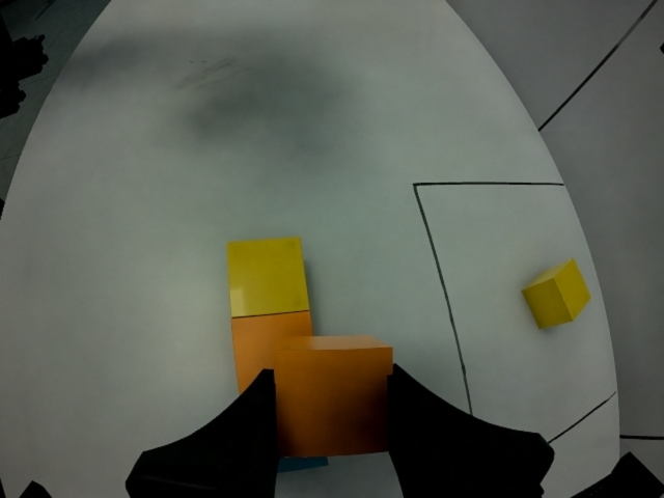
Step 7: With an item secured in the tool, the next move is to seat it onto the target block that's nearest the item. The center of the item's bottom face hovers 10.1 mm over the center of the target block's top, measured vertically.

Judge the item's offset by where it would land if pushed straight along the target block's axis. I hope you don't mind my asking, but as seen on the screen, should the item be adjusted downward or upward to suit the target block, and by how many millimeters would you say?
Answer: Upward, 10.5 mm

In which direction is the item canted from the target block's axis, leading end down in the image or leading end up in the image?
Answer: up

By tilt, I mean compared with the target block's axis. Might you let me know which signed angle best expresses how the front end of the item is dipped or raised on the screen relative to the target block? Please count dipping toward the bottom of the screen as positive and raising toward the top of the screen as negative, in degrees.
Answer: -11°

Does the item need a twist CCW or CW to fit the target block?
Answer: It needs a 7° twist CCW.

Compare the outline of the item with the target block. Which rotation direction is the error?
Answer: Clockwise

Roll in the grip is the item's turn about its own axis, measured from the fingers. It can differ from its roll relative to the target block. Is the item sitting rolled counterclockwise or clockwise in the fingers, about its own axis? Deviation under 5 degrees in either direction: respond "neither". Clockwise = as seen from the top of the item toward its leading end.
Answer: neither

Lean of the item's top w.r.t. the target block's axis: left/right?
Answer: left
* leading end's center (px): (326, 378)
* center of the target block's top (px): (275, 355)
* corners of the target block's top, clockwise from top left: (230, 317), (310, 310), (322, 389), (239, 399)
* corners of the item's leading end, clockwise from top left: (282, 336), (369, 334), (369, 415), (284, 418)
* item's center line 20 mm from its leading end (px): (330, 390)
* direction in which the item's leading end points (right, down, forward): [-0.08, 0.17, 0.98]
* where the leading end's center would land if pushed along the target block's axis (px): (323, 377)
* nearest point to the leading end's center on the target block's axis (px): (275, 354)
